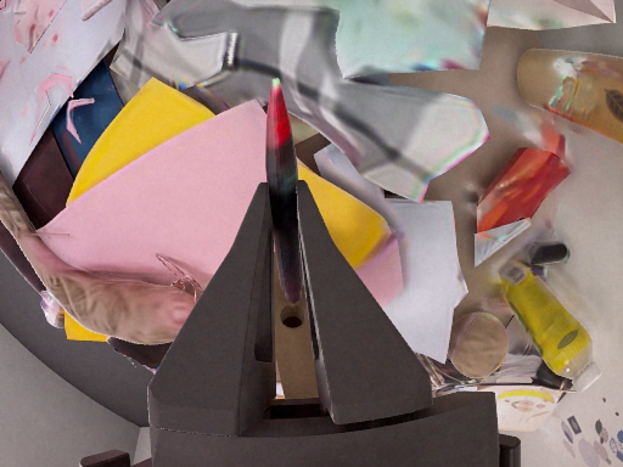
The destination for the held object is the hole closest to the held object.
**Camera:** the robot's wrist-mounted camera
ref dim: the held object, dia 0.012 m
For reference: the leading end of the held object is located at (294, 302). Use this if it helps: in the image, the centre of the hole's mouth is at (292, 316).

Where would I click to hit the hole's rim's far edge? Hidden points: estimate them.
(292, 304)
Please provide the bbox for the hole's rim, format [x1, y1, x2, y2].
[280, 304, 304, 328]
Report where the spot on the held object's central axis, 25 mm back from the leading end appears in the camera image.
(291, 275)
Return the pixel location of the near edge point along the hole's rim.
(292, 328)
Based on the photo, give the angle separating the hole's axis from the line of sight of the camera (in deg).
15 degrees
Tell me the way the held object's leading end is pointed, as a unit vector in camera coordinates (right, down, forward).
[0.01, 0.71, 0.70]
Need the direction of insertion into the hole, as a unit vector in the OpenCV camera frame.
[-0.06, 0.53, 0.84]
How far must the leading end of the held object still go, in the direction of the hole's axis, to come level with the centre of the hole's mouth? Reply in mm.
Hard to tell at this size: about 0 to 3 mm. A closer look would settle it.
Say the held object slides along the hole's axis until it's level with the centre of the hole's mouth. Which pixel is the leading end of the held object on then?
(294, 302)
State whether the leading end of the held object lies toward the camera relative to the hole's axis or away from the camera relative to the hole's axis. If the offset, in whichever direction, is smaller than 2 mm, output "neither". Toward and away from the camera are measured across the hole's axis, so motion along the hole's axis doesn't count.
Away
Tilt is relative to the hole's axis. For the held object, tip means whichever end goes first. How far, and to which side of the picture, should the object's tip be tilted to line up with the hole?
4° to the left
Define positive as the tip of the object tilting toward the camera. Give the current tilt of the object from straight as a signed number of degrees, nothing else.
13
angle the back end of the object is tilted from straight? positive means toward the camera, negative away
-13°
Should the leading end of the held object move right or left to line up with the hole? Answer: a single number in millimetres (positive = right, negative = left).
-0.7
